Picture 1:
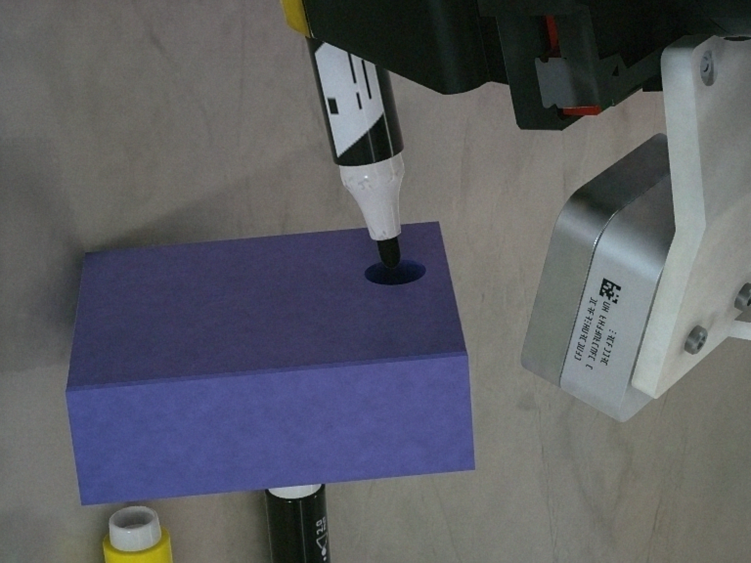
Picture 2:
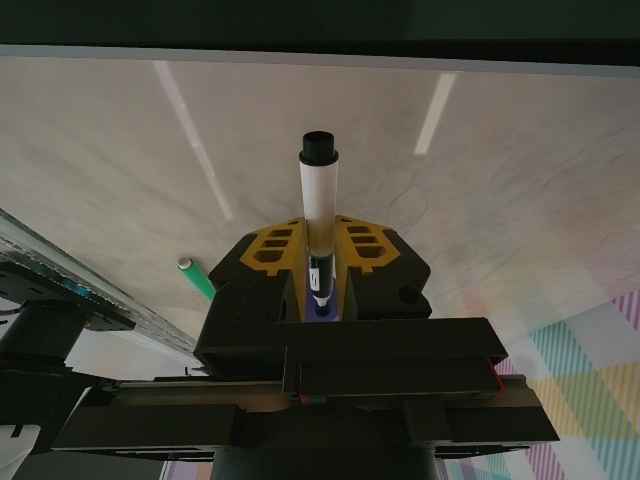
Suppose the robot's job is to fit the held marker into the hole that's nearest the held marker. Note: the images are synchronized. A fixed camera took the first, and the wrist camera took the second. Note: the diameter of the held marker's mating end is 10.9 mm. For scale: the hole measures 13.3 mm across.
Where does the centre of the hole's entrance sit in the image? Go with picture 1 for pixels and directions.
[395, 272]
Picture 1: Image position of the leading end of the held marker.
[393, 268]
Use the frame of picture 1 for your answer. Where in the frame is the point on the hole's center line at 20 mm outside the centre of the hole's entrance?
[388, 185]
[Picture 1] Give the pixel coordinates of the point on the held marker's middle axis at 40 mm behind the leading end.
[355, 90]
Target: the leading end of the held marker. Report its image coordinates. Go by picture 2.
[322, 307]
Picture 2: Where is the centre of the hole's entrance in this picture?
[322, 308]
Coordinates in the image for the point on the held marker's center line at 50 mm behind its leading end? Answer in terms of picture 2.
[321, 268]
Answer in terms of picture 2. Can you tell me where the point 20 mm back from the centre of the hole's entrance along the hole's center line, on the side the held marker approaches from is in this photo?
[322, 298]
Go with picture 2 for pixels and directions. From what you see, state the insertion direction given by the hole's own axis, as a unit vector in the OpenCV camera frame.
[0.00, 0.61, 0.79]
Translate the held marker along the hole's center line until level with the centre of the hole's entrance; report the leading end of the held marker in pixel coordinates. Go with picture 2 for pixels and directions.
[322, 308]
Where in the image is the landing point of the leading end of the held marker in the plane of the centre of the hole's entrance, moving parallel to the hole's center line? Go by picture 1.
[393, 272]
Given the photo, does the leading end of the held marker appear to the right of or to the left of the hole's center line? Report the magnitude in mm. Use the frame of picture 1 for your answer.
left, 0.4 mm
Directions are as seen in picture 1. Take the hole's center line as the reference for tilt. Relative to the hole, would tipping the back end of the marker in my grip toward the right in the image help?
Yes
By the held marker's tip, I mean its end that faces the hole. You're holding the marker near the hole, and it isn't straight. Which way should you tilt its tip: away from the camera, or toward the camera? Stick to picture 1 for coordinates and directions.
away
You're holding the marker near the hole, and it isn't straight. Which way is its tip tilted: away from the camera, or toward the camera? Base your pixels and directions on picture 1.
toward
